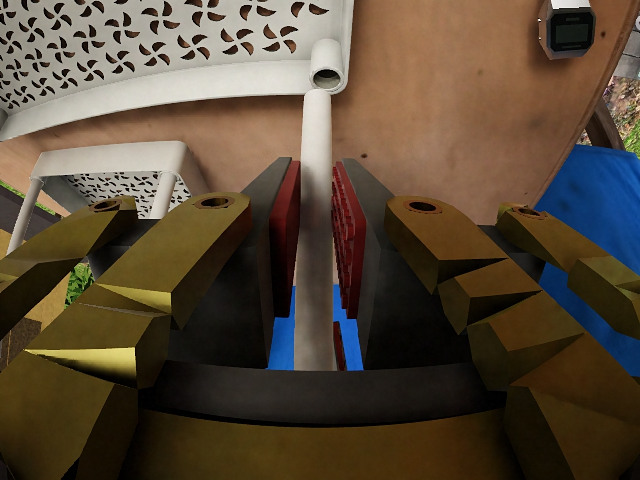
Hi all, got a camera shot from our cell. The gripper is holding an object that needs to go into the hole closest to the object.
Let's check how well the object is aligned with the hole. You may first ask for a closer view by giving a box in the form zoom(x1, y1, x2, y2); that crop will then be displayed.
zoom(270, 40, 380, 150)
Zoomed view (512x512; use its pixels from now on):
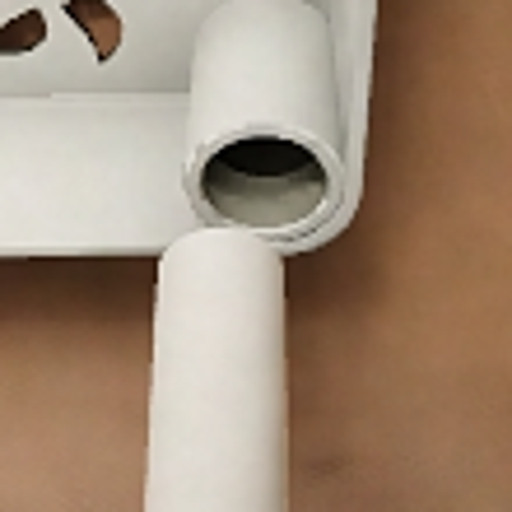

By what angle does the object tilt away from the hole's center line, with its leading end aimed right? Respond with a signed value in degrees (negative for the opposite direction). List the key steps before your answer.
Leading end at (221, 271)
20 mm back along its center line: (218, 421)
If it were straight, that would be at (214, 421)
The difference has a component of 4.0 px right
At about 11.22 px/mm, that's 4.0 / 11.22 = 0.4 mm
Its tail end leans asin(0.4 / 20) = 1° that way, so its leading end points left
Answer: -1

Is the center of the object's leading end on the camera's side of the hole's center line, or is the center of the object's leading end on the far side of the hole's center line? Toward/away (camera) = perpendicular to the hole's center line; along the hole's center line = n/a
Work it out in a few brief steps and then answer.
Leading end at (221, 271), hole at (264, 185)
Gap along the axis ≈ 8.8 mm
Pushed straight in, it lands at (223, 214)
Its miss has a component of 29.7 px away from the camera
Scale that way ≈ 7.33 px/mm
Offset = 29.7 / 7.33 = 4.1 mm
Answer: Far side

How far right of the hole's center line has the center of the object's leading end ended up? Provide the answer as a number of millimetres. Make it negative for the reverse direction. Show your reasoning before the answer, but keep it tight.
Leading end at (221, 271), hole at (264, 185)
Gap along the axis ≈ 8.8 mm
Pushed straight in, it lands at (223, 214)
Its miss has a component of 39.5 px left
Scale that way ≈ 10.02 px/mm
Offset = 39.5 / 10.02 = 3.9 mm
Answer: -3.9
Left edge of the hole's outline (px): (201, 183)
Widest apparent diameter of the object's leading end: 125 px
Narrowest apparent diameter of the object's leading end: 88 px
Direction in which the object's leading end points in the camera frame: [0.01, -0.93, 0.36]
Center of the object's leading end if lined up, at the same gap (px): (263, 242)
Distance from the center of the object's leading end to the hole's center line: 5.6 mm
